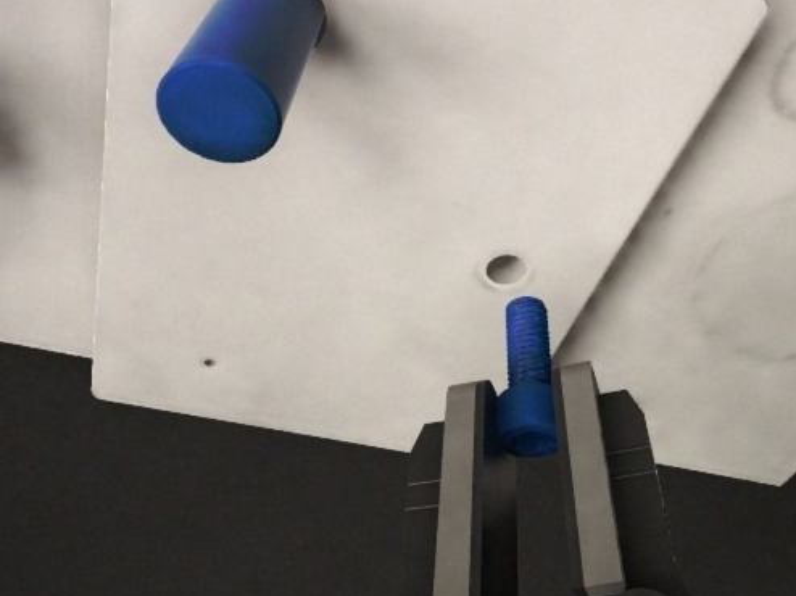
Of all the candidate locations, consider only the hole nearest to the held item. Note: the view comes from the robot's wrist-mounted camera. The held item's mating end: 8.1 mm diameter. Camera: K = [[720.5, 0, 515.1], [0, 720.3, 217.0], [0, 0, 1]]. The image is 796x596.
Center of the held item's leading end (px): (526, 308)
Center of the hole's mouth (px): (506, 270)
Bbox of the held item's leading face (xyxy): [505, 296, 546, 320]
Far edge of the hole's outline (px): (507, 284)
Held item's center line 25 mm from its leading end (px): (532, 425)
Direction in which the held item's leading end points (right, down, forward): [-0.04, -0.73, 0.68]
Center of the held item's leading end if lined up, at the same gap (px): (510, 337)

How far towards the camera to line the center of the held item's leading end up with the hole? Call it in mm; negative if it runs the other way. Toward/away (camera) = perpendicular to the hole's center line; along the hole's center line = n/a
-8.2

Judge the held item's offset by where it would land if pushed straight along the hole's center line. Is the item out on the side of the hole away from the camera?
No

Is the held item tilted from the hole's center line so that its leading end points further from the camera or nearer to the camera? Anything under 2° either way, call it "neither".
Nearer

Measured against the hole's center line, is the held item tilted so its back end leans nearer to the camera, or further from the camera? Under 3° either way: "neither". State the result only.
Further

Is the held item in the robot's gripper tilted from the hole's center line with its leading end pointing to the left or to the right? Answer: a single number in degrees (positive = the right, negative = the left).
1
